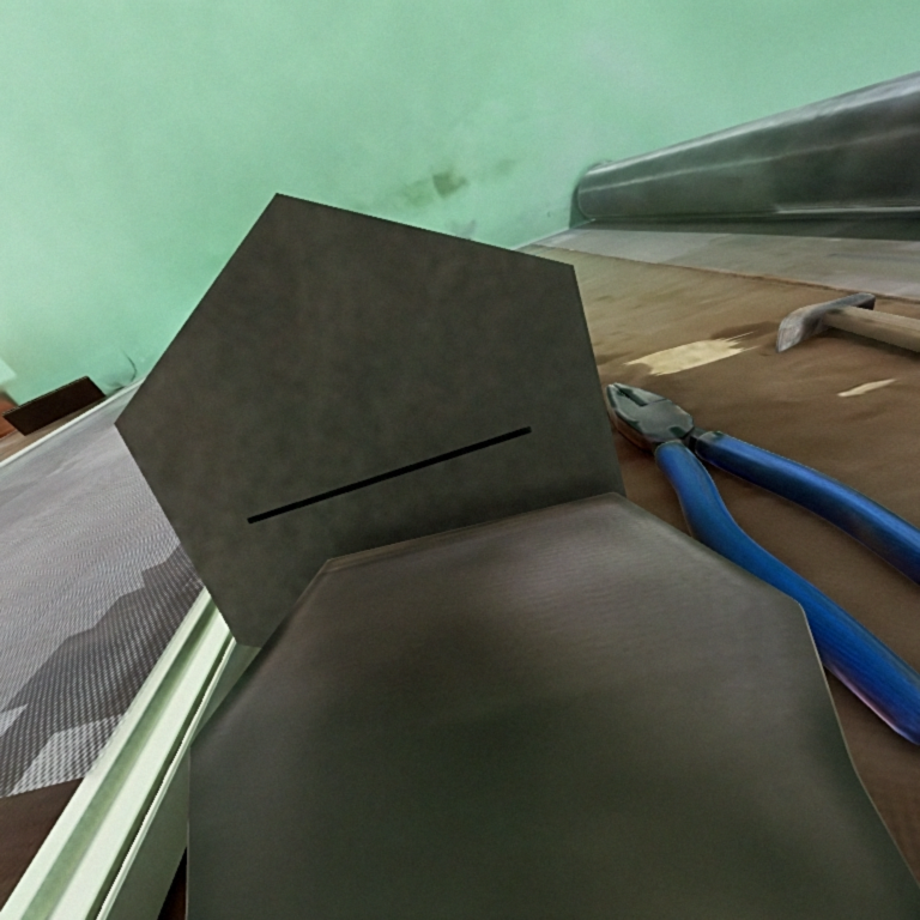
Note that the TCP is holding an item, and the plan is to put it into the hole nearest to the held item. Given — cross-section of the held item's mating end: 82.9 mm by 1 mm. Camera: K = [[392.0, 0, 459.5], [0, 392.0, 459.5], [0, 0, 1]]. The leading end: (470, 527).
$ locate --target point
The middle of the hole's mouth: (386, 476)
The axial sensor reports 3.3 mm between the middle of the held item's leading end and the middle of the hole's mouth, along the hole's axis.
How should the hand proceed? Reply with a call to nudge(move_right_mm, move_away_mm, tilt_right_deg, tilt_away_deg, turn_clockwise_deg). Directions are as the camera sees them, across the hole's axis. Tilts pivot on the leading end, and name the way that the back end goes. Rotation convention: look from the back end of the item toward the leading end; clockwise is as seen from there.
nudge(-24.9, -10.9, 2, 8, -5)

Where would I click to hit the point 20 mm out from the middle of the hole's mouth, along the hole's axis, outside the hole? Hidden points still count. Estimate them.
(373, 501)

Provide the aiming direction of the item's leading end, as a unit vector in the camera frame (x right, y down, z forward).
[-0.02, -0.11, 0.99]

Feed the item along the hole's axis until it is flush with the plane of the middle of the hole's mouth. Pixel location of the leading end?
(469, 522)
